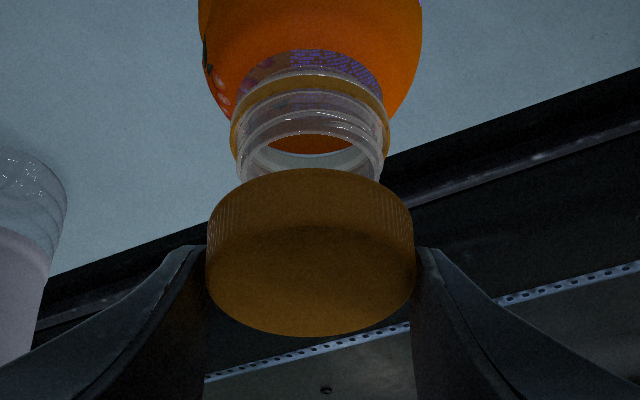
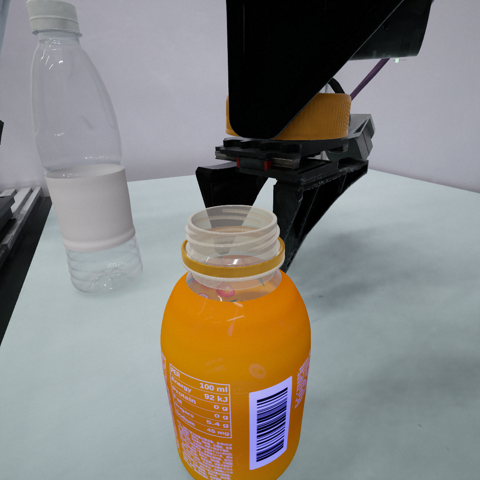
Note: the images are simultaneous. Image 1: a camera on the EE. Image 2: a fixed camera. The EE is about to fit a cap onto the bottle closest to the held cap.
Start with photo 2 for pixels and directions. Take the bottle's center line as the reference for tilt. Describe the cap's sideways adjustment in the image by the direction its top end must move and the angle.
Left, 1.8°
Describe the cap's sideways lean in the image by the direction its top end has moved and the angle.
Right, 1.8°
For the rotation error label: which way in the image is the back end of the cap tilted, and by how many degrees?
Right, 1.8°
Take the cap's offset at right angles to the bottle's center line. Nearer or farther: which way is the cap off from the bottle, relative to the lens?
Nearer
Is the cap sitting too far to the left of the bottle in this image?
No
